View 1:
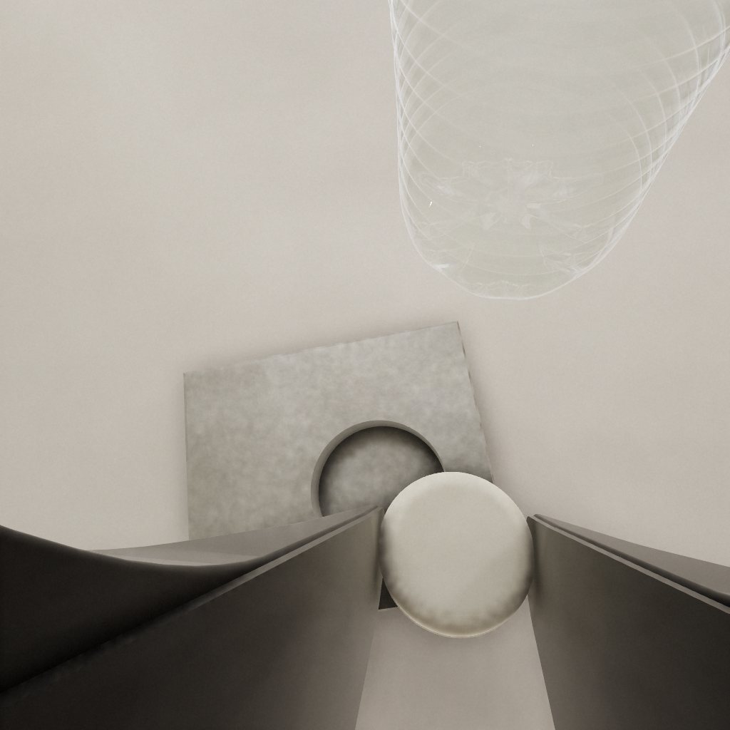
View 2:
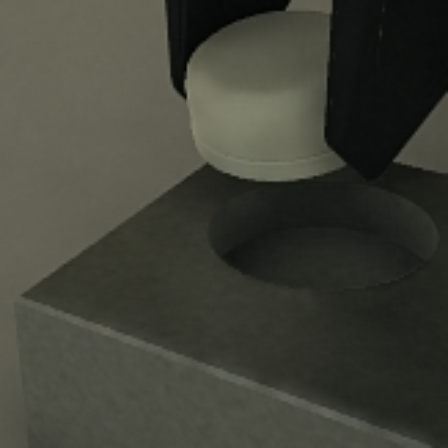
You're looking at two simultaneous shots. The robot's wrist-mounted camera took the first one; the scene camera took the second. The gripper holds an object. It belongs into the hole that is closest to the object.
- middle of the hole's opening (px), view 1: (378, 488)
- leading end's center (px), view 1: (453, 555)
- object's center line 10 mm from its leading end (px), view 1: (454, 547)
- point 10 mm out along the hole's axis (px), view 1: (372, 485)
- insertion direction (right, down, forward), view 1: [0.14, 0.29, 0.95]
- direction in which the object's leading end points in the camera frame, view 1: [0.13, 0.47, 0.87]
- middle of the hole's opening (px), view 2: (320, 231)
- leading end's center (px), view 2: (289, 124)
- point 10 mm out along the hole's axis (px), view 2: (319, 166)
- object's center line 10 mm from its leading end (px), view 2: (279, 67)
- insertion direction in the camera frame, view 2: [0.10, 0.94, 0.33]
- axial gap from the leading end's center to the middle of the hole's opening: 6.9 mm
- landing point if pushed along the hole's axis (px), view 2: (291, 166)
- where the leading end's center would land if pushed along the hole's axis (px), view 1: (451, 552)
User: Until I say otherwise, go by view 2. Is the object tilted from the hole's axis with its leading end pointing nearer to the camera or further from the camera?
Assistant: further
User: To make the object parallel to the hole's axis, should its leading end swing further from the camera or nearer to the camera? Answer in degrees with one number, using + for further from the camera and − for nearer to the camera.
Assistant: -8.5
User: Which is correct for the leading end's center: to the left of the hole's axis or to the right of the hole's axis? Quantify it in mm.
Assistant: 3.9 mm left
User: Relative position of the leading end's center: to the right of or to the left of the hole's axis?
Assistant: left
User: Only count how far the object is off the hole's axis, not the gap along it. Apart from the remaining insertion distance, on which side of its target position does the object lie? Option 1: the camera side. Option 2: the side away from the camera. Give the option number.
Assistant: 2
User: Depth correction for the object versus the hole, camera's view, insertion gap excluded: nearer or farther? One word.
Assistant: nearer
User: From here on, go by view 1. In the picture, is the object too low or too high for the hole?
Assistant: It's too low in the picture.
